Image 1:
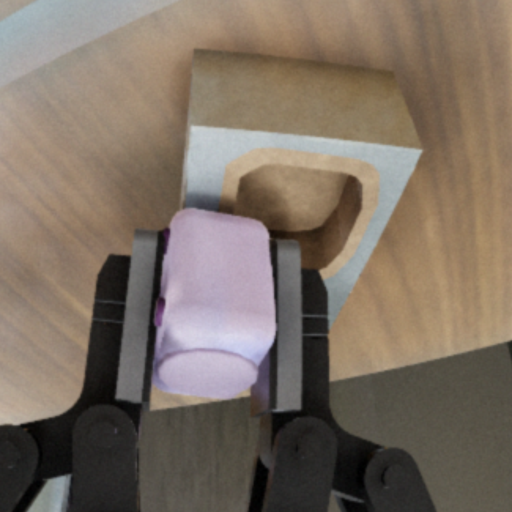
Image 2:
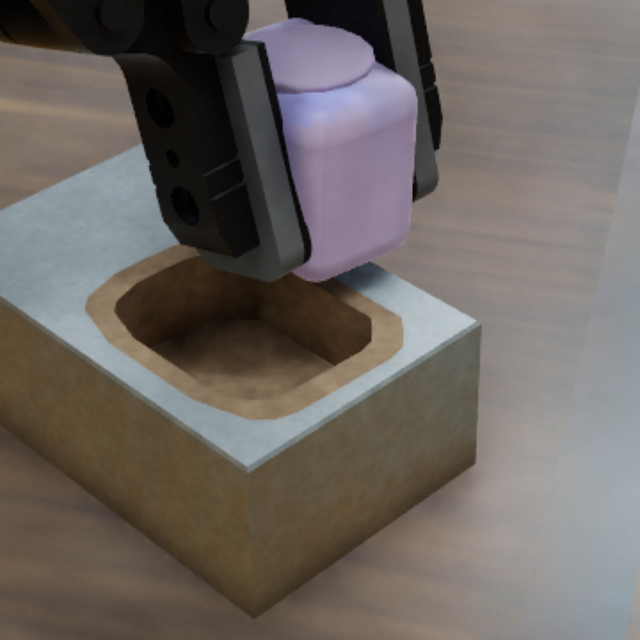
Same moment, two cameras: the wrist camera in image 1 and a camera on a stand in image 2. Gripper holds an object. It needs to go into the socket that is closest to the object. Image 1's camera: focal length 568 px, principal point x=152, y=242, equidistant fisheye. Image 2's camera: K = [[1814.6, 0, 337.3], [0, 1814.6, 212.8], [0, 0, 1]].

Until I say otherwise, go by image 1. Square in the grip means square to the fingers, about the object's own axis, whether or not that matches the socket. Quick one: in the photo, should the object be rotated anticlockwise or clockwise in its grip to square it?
It should be rotated anticlockwise in its grip.
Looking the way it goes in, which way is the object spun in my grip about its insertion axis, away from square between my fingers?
Clockwise
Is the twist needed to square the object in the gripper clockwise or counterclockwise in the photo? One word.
counterclockwise
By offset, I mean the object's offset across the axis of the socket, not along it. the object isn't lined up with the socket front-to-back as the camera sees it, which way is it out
back, away from the camera
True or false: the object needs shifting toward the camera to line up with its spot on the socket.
True
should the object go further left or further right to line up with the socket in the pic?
further right
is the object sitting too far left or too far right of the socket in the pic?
too far left
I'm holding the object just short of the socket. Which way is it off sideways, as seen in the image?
Left.
